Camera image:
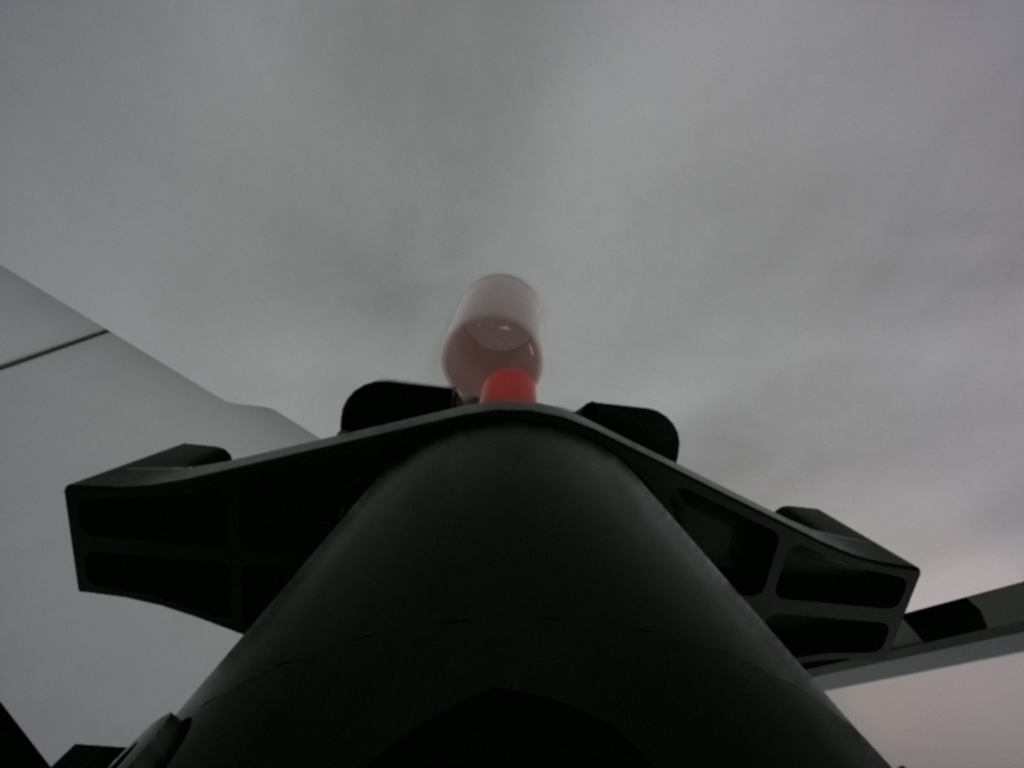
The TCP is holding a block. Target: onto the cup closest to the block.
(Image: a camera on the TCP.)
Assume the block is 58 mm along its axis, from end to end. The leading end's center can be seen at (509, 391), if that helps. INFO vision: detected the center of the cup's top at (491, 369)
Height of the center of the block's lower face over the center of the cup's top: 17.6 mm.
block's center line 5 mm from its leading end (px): (509, 396)
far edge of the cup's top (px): (487, 408)
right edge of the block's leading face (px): (535, 394)
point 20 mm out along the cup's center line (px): (488, 387)
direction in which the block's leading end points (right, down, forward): [0.03, -0.50, 0.87]
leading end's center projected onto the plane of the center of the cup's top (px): (510, 374)
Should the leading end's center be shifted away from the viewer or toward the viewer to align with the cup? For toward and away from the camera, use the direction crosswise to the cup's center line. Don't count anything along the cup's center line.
toward
